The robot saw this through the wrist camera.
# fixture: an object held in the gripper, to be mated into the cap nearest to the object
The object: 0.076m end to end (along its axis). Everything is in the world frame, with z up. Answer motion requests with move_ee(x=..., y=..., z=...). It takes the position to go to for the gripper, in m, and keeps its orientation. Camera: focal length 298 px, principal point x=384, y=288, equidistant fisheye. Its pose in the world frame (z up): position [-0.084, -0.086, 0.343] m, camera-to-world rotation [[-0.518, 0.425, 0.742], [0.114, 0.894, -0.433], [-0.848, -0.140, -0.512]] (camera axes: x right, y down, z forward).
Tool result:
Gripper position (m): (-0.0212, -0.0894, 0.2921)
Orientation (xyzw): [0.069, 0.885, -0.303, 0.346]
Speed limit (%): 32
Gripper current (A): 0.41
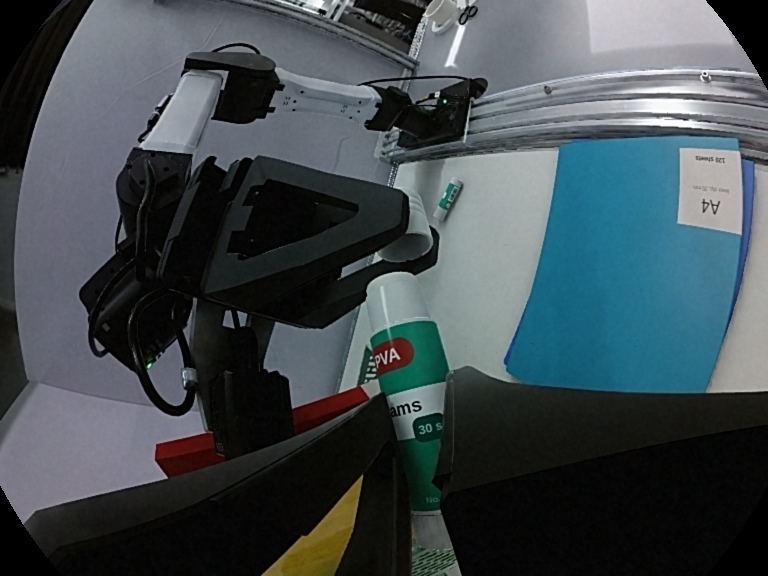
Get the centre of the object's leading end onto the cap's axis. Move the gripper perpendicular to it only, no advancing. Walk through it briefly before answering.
Now at (-0.0212, -0.0894, 0.2921)
Move by (0.0004, -0.0004, -0.0091)
x: -0.0212 + 0.0004 = -0.0208
y: -0.0894 - 0.0004 = -0.0898
z: 0.2921 - 0.0091 = 0.2830
So: move_ee(x=-0.0208, y=-0.0898, z=0.2830)
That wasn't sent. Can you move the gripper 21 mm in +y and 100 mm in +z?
move_ee(x=-0.0212, y=-0.0684, z=0.3921)
